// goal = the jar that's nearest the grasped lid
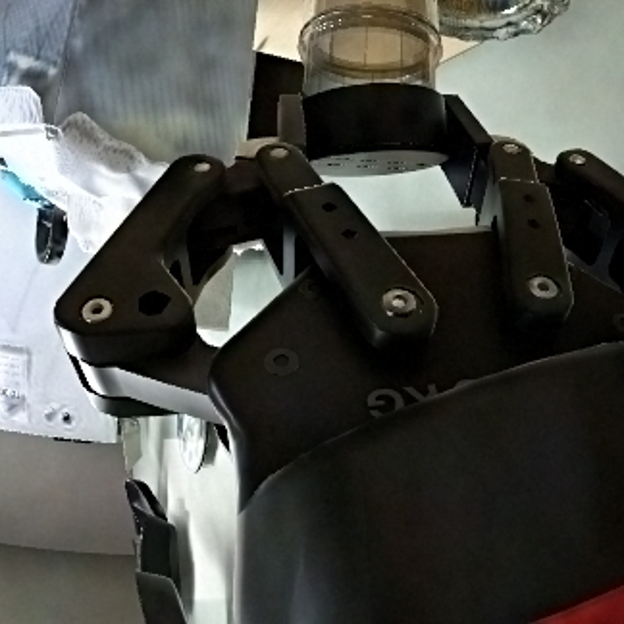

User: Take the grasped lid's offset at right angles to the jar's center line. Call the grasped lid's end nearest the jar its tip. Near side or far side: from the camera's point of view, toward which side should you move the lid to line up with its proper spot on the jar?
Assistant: Near side
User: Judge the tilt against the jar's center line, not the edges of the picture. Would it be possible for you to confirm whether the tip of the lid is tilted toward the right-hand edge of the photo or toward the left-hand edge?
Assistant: It is tilted toward the left-hand edge.
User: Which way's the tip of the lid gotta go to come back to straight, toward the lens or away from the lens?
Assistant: Away
